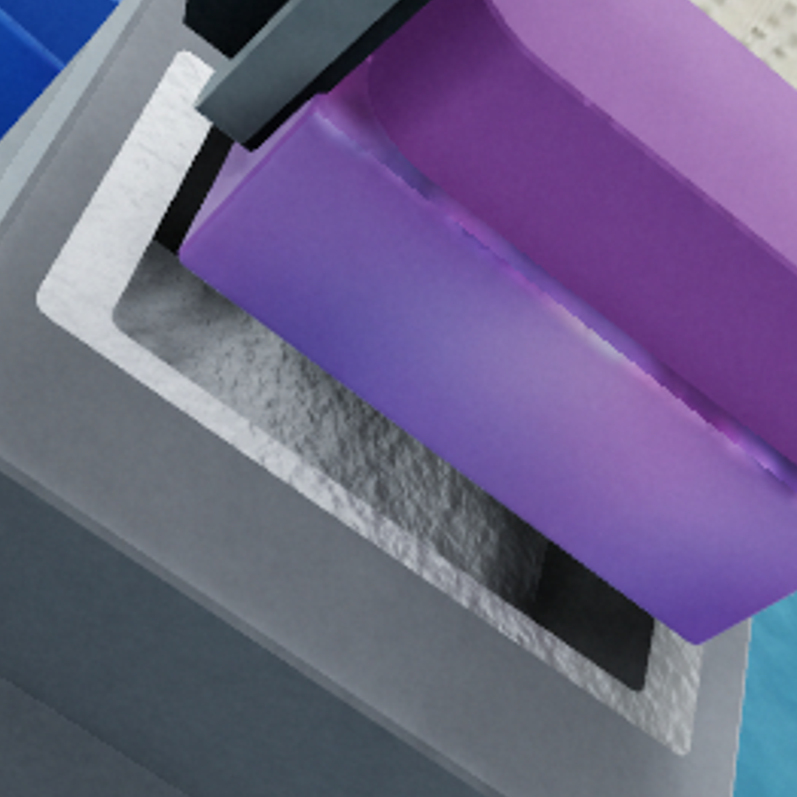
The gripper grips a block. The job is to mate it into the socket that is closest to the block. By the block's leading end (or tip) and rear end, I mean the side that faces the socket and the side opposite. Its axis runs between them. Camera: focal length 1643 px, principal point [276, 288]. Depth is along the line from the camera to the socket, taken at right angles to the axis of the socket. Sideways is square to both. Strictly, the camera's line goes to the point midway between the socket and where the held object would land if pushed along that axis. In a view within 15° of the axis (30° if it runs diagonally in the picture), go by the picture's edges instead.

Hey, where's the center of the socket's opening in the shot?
[427, 395]

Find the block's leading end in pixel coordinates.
[473, 358]

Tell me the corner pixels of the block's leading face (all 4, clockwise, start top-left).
[266, 76], [714, 434], [693, 658], [169, 261]

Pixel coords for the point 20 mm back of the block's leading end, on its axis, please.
[619, 244]

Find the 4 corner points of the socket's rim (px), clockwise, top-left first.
[222, 104], [682, 452], [642, 700], [106, 321]

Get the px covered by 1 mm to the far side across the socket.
6.7

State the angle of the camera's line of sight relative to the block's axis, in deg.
55°

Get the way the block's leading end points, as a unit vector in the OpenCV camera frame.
[-0.57, 0.53, 0.63]

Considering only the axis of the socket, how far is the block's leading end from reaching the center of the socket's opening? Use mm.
7.3 mm

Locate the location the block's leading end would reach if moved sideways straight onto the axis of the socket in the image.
[473, 362]

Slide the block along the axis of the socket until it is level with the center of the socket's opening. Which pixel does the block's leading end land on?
[426, 391]

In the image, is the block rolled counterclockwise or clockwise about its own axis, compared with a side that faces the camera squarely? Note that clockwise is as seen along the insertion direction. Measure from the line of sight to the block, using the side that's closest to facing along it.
Counterclockwise

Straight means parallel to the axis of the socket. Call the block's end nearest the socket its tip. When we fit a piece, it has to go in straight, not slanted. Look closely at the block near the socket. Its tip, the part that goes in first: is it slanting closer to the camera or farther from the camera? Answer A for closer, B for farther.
A

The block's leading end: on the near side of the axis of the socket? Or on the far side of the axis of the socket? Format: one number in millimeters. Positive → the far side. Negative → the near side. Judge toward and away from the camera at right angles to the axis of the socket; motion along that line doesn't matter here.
+0.3

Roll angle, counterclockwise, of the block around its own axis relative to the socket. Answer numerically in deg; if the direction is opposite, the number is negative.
-1

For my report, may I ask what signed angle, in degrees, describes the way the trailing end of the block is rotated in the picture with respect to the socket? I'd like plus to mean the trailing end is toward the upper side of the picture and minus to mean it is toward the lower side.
+2°

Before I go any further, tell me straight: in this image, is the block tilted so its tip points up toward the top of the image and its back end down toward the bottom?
No
